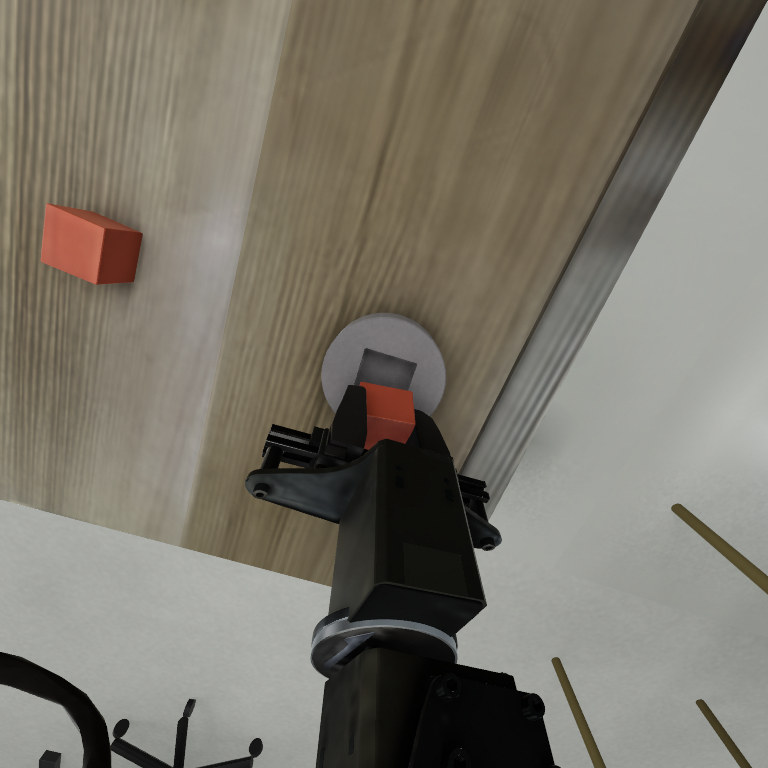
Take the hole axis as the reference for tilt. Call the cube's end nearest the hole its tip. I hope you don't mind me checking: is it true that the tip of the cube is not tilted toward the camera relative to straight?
No
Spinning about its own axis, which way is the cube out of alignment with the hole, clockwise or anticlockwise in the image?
It's out anticlockwise.
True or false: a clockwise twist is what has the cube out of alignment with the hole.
False
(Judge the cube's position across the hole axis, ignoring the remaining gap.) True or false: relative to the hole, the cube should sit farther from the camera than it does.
False
